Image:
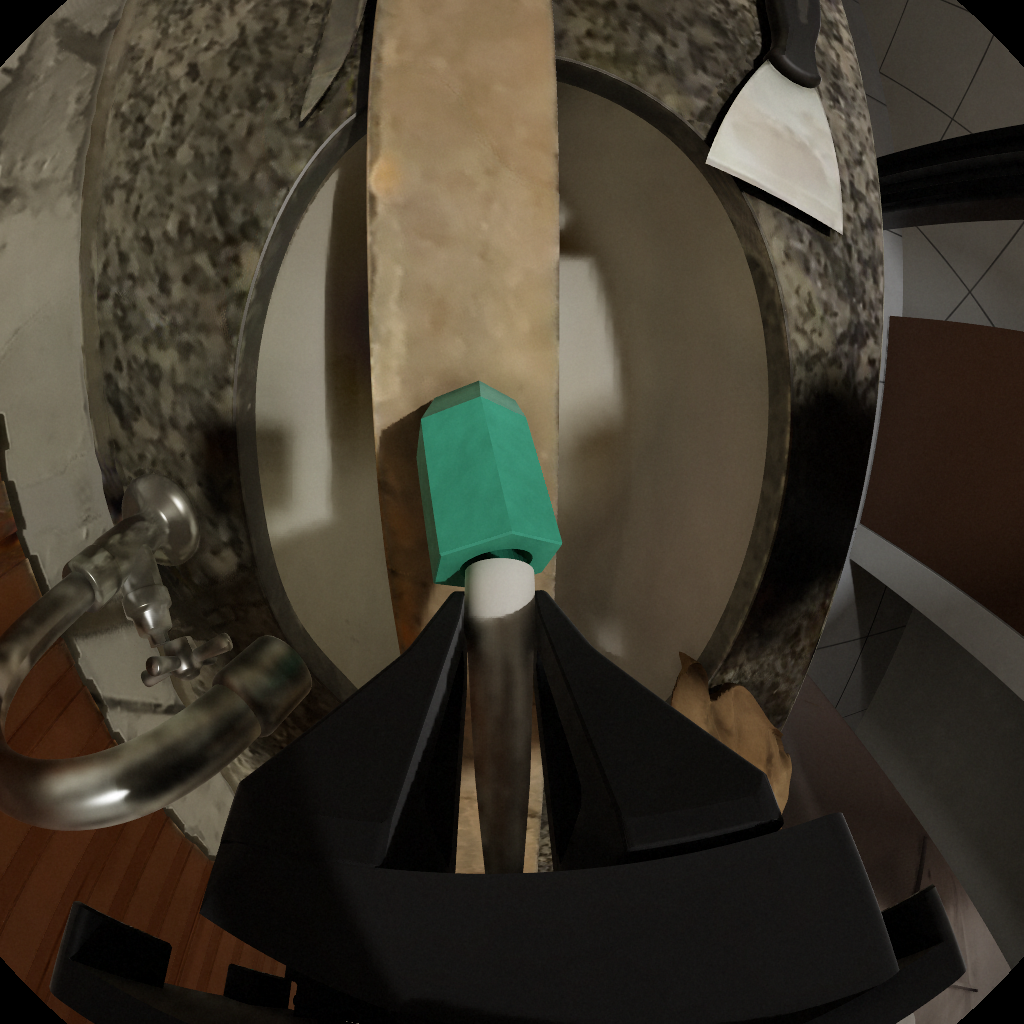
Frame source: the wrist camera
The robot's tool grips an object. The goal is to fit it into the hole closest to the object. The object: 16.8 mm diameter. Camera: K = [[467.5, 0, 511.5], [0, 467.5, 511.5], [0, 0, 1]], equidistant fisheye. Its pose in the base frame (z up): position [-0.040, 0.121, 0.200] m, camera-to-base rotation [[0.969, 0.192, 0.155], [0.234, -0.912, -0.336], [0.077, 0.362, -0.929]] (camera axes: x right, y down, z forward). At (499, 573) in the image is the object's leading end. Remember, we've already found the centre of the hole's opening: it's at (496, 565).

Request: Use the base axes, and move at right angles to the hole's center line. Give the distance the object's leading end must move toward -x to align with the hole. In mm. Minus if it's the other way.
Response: 0
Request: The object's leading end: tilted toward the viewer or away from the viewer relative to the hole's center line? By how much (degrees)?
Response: Away, 4°
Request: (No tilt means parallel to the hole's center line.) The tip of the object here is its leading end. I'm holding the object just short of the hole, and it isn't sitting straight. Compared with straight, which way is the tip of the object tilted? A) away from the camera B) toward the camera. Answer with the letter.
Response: A
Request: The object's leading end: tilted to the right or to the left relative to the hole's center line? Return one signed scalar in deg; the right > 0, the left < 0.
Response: +10
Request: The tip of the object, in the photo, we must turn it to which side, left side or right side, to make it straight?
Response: left
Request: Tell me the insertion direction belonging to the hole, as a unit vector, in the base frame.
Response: [-0.29, 0.58, -0.76]
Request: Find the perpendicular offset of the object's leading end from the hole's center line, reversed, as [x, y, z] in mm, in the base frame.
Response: [0.2, -1.7, -1.4]
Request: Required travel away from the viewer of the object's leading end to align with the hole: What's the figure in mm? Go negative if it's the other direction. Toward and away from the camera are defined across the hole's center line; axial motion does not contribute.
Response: +2
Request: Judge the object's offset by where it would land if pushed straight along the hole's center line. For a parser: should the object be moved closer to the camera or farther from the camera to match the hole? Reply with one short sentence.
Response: It should be moved farther from the camera.
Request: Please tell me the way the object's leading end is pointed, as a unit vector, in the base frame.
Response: [-0.10, 0.59, -0.80]
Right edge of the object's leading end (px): (534, 571)
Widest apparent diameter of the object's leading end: 69 px
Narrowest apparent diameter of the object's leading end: 29 px
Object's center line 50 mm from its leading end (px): (502, 785)
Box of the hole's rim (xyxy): [459, 548, 532, 579]
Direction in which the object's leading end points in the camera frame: [-0.02, -0.85, 0.53]
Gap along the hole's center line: 3 mm
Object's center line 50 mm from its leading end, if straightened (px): (545, 779)
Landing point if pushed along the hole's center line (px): (497, 561)
